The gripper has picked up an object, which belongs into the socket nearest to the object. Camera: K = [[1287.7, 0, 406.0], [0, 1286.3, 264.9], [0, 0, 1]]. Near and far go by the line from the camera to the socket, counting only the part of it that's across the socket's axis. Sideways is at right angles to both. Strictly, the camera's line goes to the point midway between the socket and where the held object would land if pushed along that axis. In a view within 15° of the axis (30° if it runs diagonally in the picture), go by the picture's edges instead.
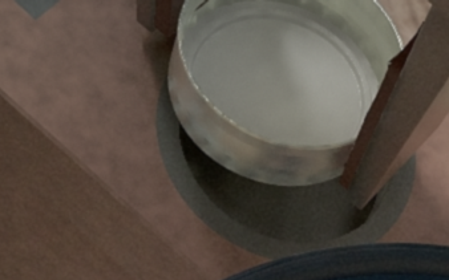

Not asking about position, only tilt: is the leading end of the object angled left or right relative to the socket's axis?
Right

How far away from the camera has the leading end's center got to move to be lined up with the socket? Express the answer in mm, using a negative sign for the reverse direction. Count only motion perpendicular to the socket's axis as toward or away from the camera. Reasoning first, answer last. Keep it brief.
Leading end at [276, 92], socket at [290, 136]
Gap along the axis ≈ 3.6 mm
Pushed straight in, it lands at [270, 102]
Its miss has a component of 17.1 px away from the camera
Scale that way ≈ 4.81 px/mm
Offset = 17.1 / 4.81 = 3.6 mm
Final answer: -3.6

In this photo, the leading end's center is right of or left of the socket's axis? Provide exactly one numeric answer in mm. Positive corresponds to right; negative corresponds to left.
-6.3

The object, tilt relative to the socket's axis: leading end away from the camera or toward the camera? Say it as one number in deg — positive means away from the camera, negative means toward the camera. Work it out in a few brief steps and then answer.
Leading end at [276, 92]
10 mm back along its center line: [290, 60]
If it were straight, that would be at [294, 65]
The difference has a component of 2.2 px away from the camera
At about 4.94 px/mm, that's 2.2 / 4.94 = 0.4 mm
Its back end leans asin(0.4 / 10) = 2° that way, so its leading end points toward the camera
Final answer: -2
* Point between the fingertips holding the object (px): [290, 71]
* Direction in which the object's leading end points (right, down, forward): [-0.31, 0.44, 0.84]
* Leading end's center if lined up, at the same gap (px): [297, 127]
